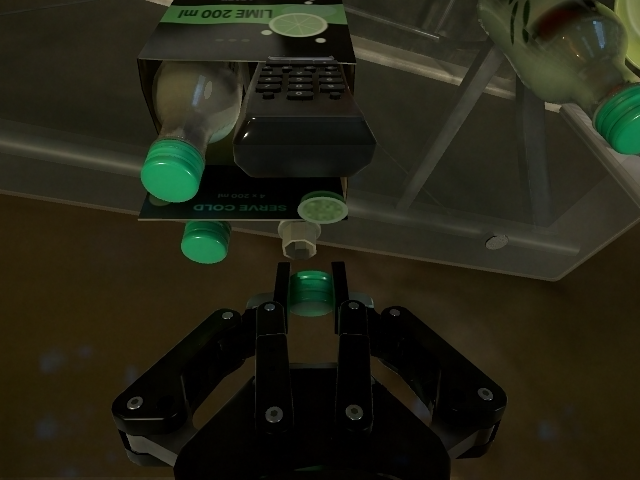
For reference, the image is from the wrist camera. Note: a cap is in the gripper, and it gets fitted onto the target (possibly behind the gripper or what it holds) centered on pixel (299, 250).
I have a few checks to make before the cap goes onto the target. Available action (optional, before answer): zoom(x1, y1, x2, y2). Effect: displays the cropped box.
zoom(230, 220, 350, 340)
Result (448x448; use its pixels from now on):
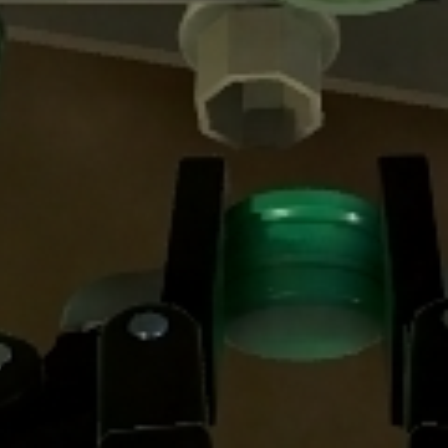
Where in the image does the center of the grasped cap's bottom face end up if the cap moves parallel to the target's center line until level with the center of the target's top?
(300, 126)
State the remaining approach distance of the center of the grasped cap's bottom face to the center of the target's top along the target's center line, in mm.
18.6 mm
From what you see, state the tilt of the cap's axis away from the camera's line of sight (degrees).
65°
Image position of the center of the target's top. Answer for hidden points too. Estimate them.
(259, 113)
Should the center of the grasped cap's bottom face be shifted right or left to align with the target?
left
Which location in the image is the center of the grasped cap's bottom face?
(302, 226)
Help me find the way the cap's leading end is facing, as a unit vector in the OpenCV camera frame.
[-0.02, -0.85, 0.52]
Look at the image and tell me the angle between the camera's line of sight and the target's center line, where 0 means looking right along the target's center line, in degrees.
52°
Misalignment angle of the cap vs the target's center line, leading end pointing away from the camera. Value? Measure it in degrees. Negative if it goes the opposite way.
-8
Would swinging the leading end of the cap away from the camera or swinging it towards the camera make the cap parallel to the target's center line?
away
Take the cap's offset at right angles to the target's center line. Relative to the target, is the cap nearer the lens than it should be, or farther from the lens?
Farther
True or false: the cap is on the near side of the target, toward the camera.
False
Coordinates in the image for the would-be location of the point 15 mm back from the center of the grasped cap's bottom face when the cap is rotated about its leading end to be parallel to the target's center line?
(304, 315)
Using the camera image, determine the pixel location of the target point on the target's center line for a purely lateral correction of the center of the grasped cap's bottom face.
(259, 213)
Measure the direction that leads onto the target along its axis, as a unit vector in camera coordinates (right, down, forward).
[-0.03, -0.77, 0.64]
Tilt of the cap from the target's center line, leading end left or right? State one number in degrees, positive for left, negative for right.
0
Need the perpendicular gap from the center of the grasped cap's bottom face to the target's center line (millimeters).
7.3 mm
